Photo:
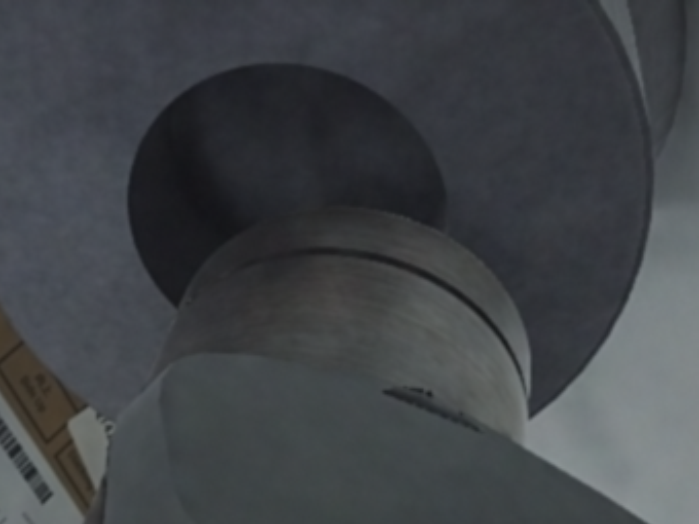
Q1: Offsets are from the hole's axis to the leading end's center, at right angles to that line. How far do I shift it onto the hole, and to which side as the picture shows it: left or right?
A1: 15.0 mm to the left

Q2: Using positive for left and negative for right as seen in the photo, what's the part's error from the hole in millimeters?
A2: -15.0 mm

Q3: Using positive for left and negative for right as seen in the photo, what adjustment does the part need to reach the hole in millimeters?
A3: +15.0 mm

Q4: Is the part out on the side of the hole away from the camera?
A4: Yes

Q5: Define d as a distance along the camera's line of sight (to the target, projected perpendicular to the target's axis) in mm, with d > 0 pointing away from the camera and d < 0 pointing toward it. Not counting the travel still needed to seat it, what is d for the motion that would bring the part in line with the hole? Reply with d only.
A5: -2.2

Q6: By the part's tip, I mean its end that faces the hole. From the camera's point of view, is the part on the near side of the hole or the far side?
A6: The far side.
